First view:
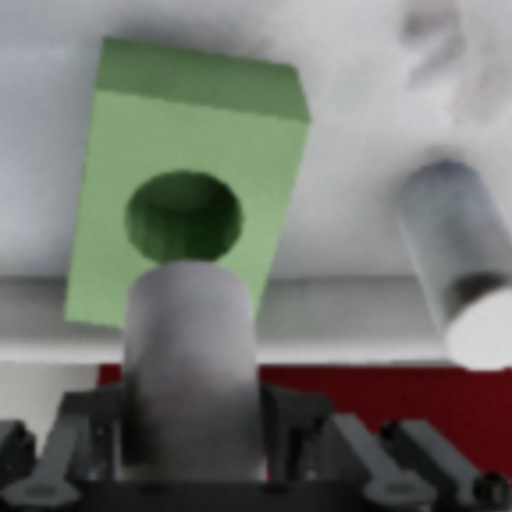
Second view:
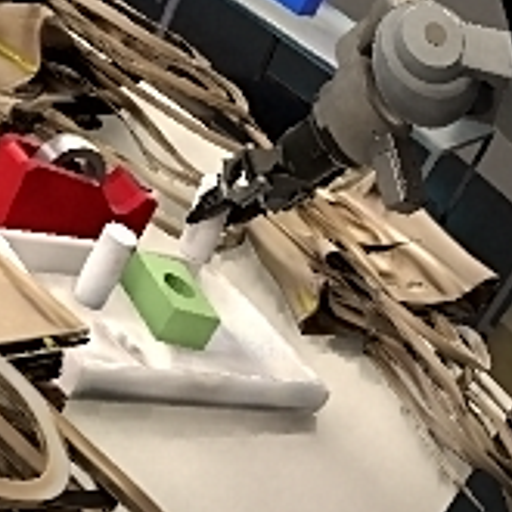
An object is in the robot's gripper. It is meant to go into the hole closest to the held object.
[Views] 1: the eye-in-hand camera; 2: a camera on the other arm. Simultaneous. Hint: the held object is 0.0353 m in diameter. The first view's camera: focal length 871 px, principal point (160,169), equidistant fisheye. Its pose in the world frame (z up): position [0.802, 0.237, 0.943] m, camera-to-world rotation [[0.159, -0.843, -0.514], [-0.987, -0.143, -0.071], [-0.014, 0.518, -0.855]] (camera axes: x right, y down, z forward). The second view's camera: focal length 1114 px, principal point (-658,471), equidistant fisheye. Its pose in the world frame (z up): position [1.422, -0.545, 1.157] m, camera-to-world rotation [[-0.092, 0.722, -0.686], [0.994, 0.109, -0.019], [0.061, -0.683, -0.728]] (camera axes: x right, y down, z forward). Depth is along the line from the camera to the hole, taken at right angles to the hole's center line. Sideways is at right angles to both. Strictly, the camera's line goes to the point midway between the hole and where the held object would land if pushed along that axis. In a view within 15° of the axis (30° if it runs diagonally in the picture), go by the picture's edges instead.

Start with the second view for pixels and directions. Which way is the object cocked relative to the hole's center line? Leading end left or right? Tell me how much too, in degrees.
right, 8°
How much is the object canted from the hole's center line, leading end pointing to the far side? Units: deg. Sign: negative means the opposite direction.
-5
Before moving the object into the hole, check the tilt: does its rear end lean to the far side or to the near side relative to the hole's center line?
far side
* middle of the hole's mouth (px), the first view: (183,221)
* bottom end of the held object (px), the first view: (187,297)
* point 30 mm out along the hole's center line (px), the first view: (184,280)
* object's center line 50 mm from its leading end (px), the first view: (191,446)
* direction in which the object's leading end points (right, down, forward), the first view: [0.00, -0.65, 0.76]
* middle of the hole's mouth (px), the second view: (179,285)
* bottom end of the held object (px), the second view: (193,255)
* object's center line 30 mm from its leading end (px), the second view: (204,227)
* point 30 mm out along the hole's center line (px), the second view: (193,261)
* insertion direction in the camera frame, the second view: [-0.06, 0.68, 0.73]
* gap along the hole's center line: 35 mm
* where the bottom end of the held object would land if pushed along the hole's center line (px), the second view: (177,284)
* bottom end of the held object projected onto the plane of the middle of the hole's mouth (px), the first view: (186,227)
